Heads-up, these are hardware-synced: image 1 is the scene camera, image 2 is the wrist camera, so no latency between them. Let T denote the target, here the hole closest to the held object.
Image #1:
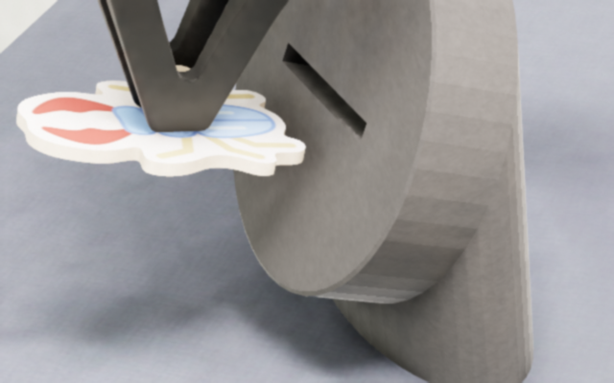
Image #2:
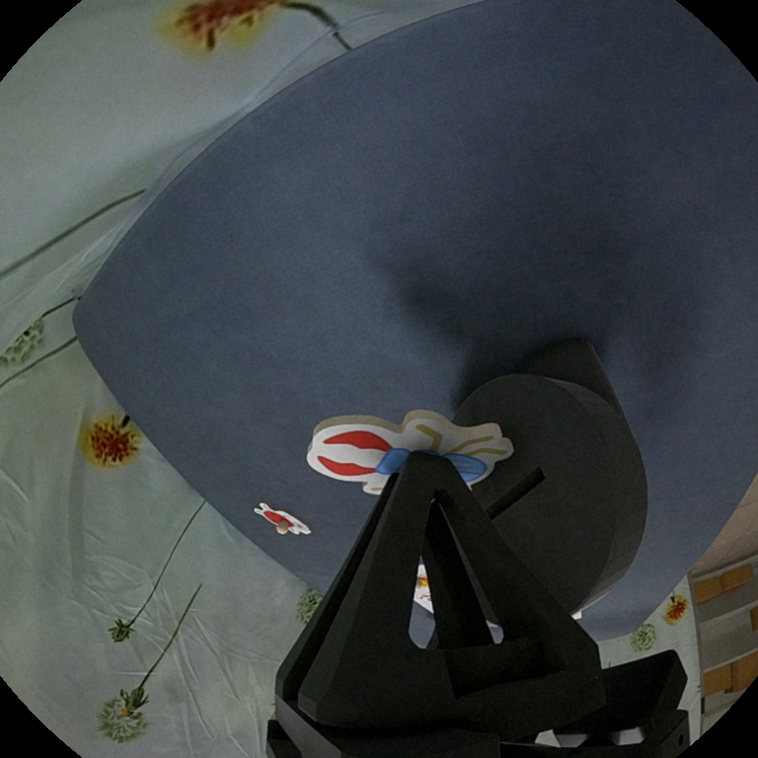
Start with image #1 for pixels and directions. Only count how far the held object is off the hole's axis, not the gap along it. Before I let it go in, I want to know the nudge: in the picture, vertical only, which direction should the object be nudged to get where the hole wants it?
Up
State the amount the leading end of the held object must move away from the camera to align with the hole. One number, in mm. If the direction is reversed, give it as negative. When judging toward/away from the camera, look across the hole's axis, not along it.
-9.5
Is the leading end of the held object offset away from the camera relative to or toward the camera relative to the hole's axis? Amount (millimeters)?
away, 9.5 mm
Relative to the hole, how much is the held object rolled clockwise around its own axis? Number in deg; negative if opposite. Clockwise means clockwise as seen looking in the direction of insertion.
1
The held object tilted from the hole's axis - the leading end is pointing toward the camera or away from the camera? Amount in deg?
toward, 3°
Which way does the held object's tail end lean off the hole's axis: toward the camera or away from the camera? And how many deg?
away, 3°
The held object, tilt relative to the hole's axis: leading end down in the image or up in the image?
up
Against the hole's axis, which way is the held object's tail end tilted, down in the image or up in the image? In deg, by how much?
down, 8°
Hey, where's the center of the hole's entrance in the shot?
(322, 90)
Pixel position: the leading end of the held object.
(282, 126)
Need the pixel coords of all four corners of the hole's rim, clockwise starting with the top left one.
(288, 42), (366, 123), (359, 143), (282, 61)
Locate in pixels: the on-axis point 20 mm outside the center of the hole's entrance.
(249, 79)
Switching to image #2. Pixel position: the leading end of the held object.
(488, 471)
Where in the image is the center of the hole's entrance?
(500, 506)
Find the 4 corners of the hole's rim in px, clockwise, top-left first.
(464, 525), (539, 465), (545, 478), (467, 536)
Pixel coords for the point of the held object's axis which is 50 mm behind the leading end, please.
(360, 452)
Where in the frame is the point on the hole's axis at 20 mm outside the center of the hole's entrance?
(458, 511)
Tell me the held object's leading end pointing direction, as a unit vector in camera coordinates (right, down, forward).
[0.94, 0.23, 0.26]
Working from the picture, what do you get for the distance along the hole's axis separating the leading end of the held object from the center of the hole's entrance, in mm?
4.5 mm
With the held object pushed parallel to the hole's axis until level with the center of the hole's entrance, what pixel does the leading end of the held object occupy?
(496, 470)
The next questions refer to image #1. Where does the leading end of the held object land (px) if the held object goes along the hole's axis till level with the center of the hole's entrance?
(298, 128)
